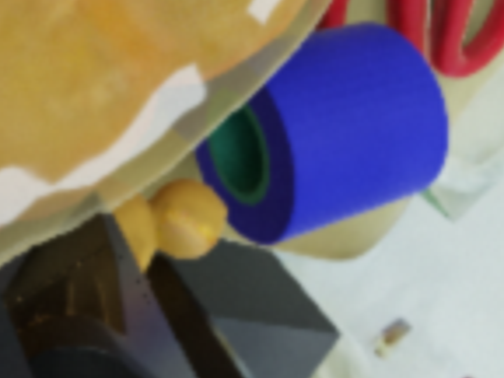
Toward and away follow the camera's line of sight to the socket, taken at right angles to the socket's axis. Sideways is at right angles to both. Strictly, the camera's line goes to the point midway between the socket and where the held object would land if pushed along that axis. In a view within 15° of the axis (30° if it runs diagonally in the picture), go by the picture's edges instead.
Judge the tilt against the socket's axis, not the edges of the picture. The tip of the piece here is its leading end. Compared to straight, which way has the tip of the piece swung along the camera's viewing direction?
Toward the camera
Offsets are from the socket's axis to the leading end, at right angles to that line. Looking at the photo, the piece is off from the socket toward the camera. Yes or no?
Yes
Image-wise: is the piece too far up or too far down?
Too far down
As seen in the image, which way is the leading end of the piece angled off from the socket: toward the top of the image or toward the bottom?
bottom
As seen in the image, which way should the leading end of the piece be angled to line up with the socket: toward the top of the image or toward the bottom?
top
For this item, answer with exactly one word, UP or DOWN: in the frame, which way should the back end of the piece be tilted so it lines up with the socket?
DOWN
